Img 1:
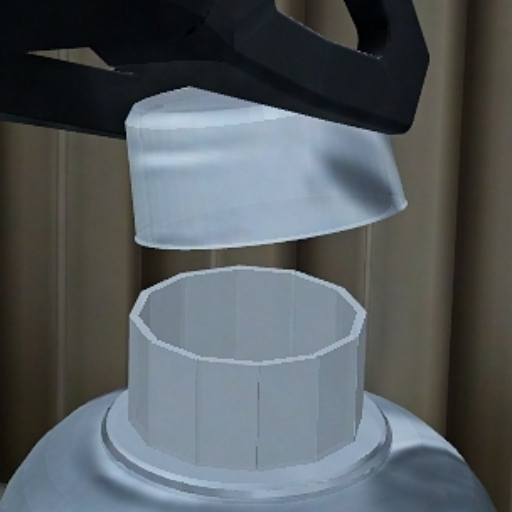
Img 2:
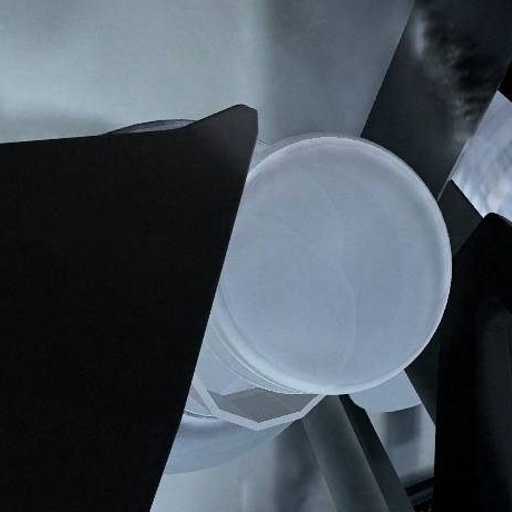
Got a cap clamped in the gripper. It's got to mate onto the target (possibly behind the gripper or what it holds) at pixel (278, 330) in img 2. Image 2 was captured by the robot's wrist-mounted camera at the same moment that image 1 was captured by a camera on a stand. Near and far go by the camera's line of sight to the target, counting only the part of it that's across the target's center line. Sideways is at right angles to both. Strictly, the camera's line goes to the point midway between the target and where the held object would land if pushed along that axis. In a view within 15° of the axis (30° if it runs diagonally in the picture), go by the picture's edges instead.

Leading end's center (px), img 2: [308, 267]
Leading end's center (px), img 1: [271, 220]
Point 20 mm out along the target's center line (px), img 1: [251, 193]
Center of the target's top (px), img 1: [248, 313]
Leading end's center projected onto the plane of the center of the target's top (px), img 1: [269, 279]
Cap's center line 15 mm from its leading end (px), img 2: [336, 260]
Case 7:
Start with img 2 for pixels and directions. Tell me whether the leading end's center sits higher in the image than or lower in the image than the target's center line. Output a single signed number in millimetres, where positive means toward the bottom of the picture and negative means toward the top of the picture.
-12
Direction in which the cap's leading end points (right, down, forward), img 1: [0.13, 0.98, 0.15]
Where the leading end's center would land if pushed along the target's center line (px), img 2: [282, 261]
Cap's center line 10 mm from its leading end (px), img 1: [262, 157]
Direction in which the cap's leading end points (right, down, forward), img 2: [-0.40, 0.24, 0.89]
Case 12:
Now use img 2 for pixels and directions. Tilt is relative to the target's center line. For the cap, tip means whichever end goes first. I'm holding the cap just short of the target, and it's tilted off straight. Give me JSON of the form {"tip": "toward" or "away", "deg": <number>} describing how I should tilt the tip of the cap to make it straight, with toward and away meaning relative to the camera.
{"tip": "toward", "deg": 15}
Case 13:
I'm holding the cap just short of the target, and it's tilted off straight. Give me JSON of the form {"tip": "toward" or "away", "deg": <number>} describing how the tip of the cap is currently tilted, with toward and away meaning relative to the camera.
{"tip": "away", "deg": 15}
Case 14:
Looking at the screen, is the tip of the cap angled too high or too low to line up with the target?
Too low
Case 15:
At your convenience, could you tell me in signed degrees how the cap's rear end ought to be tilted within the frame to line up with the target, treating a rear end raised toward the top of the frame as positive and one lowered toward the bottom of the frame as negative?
-6°
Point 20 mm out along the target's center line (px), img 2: [332, 355]
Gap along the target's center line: 10 mm
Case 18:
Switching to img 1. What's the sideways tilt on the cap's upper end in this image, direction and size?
Left, 9°
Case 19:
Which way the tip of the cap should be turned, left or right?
It should be turned to the left.
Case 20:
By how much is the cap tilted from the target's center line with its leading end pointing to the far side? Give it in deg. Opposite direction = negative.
-14
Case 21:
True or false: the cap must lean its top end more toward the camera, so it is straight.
True
